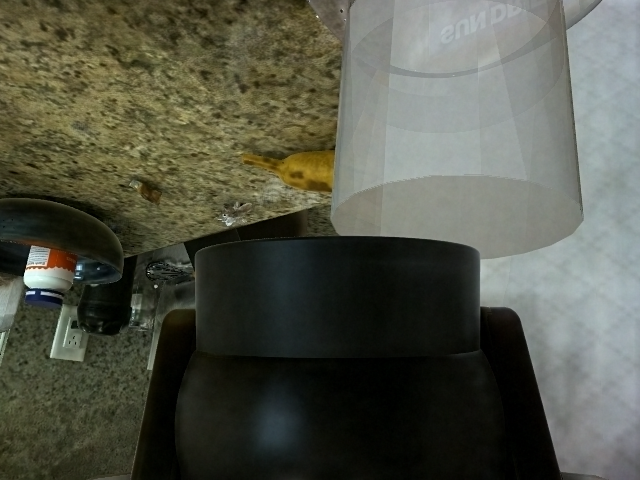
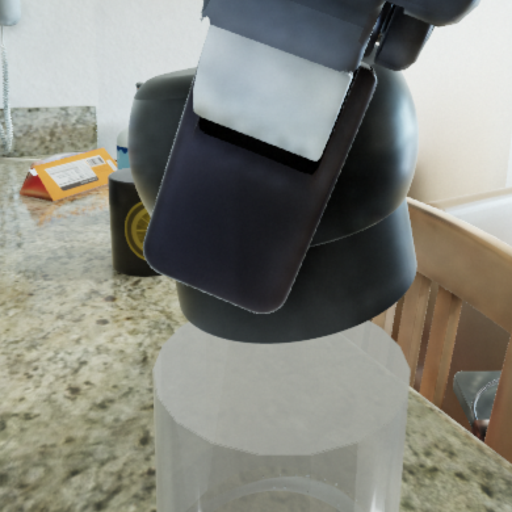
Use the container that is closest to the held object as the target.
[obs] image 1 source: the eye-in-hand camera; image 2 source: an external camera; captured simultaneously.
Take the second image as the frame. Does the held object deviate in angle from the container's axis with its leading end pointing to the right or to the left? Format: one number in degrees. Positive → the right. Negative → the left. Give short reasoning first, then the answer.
Leading end at [297, 271]
20 mm back along its center line: [281, 178]
If it were straight, that would be at [300, 176]
The difference has a component of 18.6 px to the left
At about 5.13 px/mm, that's 18.6 / 5.13 = 3.6 mm
Its rear end leans asin(3.6 / 20) = 10° that way, so its leading end points to the right
=> +10
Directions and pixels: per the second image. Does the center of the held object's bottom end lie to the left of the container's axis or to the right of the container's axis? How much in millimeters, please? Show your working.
Leading end at [297, 271], container at [283, 357]
Gap along the axis ≈ 6.6 mm
Pushed straight on, it lands at [296, 301]
Its miss has a component of 11.1 px to the right
Scale that way ≈ 5.35 px/mm
Offset = 11.1 / 5.35 = 2.1 mm
=> right, 2.1 mm
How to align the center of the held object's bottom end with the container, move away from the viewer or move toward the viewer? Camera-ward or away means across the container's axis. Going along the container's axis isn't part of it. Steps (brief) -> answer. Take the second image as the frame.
The second image: leading end at [297, 271], container at [283, 357]
The first image: leading end at [336, 256], container at [449, 227]
Let g be the gap along the axis, d the offset away from the second image's camera, and s the offset to the right in the second image
s ≈ 2.1 mm
In the second image it looks 16.1 mm out along the axis: 0.84 g + 0.55 d - 0.01 s = 16.1
In the first image it looks -19.1 mm across the axis (right is positive): -1.0 d + 0.09 s = -19.1
Solving: g = 6.6 mm, d = 19.3 mm
=> toward
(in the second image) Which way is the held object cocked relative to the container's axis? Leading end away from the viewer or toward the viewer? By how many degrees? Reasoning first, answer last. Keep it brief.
If it were straight, the held object would be seen about 66° from end-on
It's seen about 63° from end-on
Its rear end leans 66 - 63 = 3° toward the viewer, so its leading end points away from the viewer
=> away, 3°
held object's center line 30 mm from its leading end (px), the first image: [337, 437]
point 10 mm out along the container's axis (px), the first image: [449, 282]
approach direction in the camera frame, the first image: [0.08, -0.95, 0.31]
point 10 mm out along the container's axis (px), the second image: [284, 301]
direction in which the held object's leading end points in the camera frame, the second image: [0.15, 0.96, 0.24]
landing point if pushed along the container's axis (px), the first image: [338, 220]
